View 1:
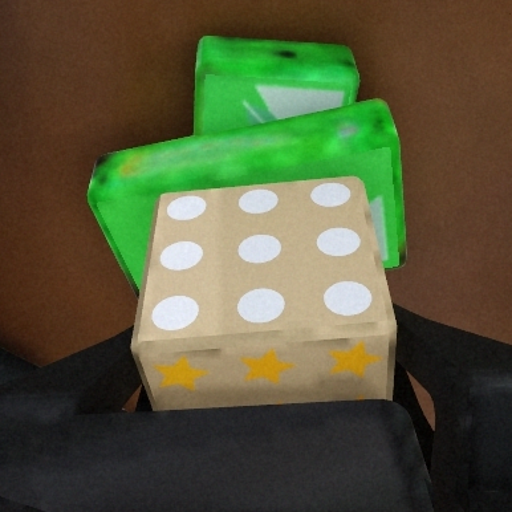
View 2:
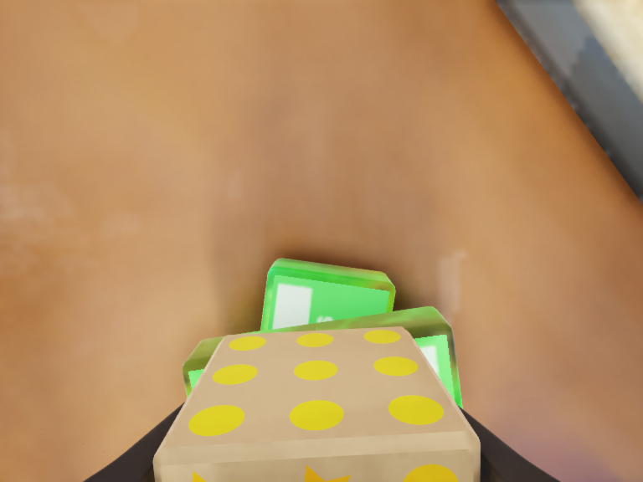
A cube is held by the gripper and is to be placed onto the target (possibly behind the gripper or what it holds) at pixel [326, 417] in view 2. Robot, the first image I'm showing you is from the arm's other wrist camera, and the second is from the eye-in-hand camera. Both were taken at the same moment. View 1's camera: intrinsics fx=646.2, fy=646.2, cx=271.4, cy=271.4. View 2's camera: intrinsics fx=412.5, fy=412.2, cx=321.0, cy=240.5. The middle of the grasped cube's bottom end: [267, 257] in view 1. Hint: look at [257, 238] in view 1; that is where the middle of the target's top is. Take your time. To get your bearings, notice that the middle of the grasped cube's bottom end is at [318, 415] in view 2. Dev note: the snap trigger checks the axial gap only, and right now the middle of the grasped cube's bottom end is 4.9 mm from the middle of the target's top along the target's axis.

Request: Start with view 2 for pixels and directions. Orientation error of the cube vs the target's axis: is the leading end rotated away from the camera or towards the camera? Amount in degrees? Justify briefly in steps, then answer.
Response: If it were straight, the cube would be seen about 31° from end-on
It's seen about 31° from end-on
Its tail end leans 31 - 31 = 0°
Answer: 0°
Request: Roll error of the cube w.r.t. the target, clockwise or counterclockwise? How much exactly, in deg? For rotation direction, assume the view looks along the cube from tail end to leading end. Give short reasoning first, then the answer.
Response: Across its leading end, its midline runs from [229, 420] to [407, 410]
Matched to the target, that would run from [230, 428] to [406, 401]
So it's rolled about 6° clockwise
Answer: 6° clockwise
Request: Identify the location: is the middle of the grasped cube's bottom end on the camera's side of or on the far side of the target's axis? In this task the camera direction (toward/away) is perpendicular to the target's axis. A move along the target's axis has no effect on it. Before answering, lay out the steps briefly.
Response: View 2: leading end at [318, 415], target at [326, 417]
View 1: leading end at [267, 257], target at [257, 238]
Let g be the gap along the axis, d the offset away from view 2's camera, and s the offset to the right in view 2
s ≈ -2.5 mm
In view 2 it looks -0.6 mm out along the axis: 0.51 g + 0.86 d + 0.01 s = -0.6
In view 1 it looks 5.8 mm out along the axis: 0.64 g - 0.76 d + 0.04 s = 5.8
Solving: g = 4.9 mm, d = -3.6 mm
Answer: camera's side
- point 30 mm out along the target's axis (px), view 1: [261, 314]
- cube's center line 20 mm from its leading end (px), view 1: [269, 308]
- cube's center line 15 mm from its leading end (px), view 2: [319, 447]
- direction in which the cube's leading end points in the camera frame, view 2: [-0.02, -0.14, 0.99]
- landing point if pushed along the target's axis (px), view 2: [318, 406]
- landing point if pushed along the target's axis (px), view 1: [266, 246]
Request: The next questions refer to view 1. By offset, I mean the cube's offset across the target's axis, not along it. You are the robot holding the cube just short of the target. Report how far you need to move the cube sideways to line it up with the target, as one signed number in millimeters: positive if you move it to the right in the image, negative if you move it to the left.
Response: -2.6 mm
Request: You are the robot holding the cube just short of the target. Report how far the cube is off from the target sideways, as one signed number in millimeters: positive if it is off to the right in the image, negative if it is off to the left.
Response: +2.6 mm
